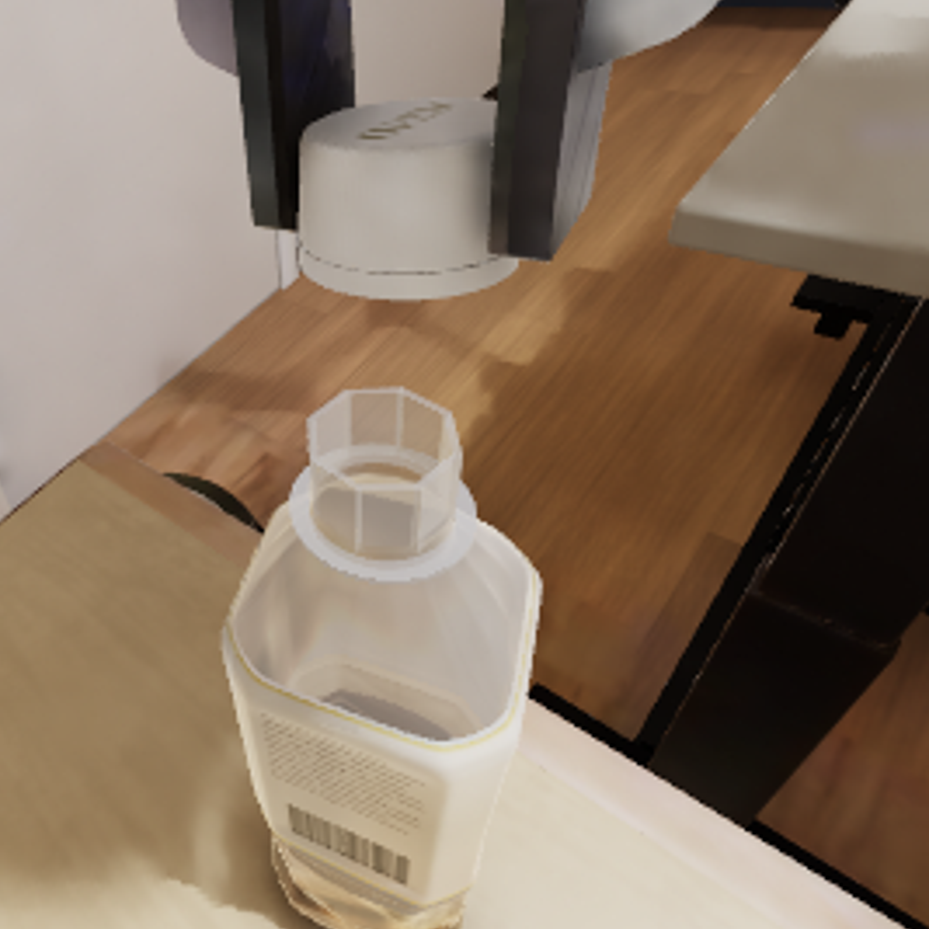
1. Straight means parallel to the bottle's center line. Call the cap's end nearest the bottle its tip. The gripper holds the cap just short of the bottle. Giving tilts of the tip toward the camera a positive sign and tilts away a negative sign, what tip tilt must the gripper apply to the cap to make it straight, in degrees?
-10.6°

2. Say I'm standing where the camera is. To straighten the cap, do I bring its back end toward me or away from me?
Toward

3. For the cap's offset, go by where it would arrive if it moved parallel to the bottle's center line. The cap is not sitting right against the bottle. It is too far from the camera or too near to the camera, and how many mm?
Too far from the camera, by 10.3 mm.

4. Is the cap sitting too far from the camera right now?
Yes

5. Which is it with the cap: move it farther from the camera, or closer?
Move it closer to the camera, 10.3 mm.

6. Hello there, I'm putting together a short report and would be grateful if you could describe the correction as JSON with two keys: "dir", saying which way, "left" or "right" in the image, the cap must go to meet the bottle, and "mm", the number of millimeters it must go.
{"dir": "left", "mm": 2.4}
